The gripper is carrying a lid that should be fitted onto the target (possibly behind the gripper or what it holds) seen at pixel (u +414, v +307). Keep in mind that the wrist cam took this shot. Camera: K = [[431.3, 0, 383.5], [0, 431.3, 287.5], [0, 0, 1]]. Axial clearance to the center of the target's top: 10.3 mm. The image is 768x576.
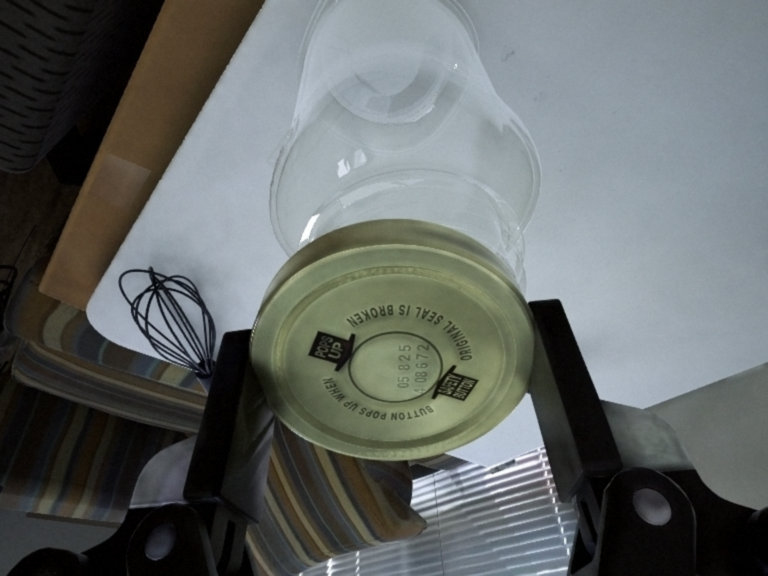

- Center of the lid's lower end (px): (392, 341)
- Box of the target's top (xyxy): [302, 220, 527, 366]
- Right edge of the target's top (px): (527, 297)
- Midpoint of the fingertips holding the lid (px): (391, 317)
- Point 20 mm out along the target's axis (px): (422, 373)
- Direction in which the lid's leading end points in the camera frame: [-0.01, -0.53, 0.85]
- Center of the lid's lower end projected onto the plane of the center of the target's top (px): (390, 309)

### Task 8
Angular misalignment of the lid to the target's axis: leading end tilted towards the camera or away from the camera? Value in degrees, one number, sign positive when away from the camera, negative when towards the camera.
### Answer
16.0

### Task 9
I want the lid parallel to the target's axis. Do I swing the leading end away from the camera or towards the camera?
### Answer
Towards
